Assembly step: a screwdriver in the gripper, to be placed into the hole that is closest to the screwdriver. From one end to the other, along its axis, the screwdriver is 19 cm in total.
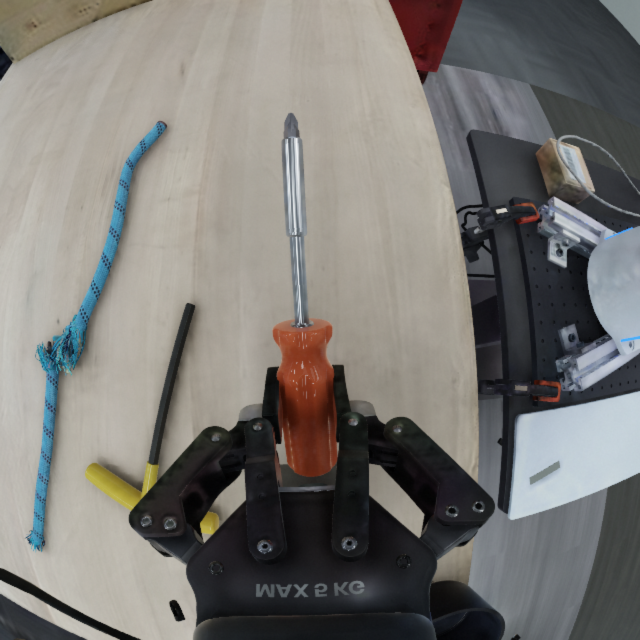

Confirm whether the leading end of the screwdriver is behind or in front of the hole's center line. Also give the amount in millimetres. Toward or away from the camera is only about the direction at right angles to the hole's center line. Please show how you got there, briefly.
Leading end at (312, 464), hole at (313, 500)
Gap along the axis ≈ 10.8 mm
Pushed straight in, it lands at (314, 477)
Its miss has a component of 22.6 px away from the viewer
Scale that way ≈ 1.13 px/mm
Offset = 22.6 / 1.13 = 20.0 mm
Answer: 20.0 mm behind

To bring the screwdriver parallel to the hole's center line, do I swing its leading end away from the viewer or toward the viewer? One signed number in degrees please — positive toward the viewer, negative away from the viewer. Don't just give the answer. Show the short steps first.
If it were straight, the screwdriver would be seen about 51° from end-on
It's seen about 51° from end-on
Its rear end leans 51 - 51 = 0°
Answer: 0

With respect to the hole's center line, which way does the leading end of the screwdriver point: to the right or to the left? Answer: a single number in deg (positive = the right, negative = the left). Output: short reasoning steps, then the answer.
Leading end at (312, 464)
50 mm back along its center line: (306, 390)
If it were straight, that would be at (305, 390)
The difference has a component of 1.8 px to the right
At about 1.91 px/mm, that's 1.8 / 1.91 = 0.9 mm
Its rear end leans asin(0.9 / 50) = 1° that way, so its leading end points to the left
Answer: -1
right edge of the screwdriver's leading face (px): (334, 462)
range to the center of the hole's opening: 19.4 cm
